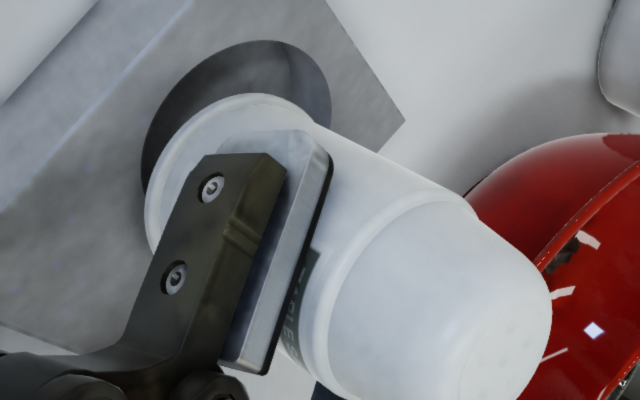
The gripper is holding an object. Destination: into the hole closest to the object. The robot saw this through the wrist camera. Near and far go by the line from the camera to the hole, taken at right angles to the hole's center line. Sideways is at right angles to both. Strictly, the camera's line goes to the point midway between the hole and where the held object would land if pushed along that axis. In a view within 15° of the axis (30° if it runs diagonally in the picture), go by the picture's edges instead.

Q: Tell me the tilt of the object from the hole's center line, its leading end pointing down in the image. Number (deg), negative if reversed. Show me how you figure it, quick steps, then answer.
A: Leading end at x=240, y=195
50 mm back along its center line: x=400, y=296
If it were straight, that would be at x=392, y=339
The difference has a component of 37.1 px up in the image
At about 5.9 px/mm, that's 37.1 / 5.9 = 6.3 mm
Its tail end leans asin(6.3 / 50) = 7° that way, so its leading end points down in the image
Final answer: 7
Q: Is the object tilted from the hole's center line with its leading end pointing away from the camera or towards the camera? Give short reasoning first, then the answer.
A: If it were straight, the object would be seen about 46° from end-on
It's seen about 39° from end-on
Its tail end leans 46 - 39 = 7° towards the camera, so its leading end points away from the camera
Final answer: Away
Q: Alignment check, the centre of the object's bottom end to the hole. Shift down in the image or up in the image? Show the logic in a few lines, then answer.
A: Leading end at x=240, y=195, hole at x=243, y=146
Gap along the axis ≈ 5.2 mm
Pushed straight in, it lands at x=228, y=183
Its miss has a component of 38.1 px down in the image
Scale that way ≈ 4.55 px/mm
Offset = 38.1 / 4.55 = 8.4 mm
Final answer: Up
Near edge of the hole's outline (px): x=177, y=82
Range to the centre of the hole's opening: 15.4 cm
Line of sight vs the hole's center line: 44°
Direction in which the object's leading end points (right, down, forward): [-0.61, -0.34, 0.71]
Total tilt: 10°
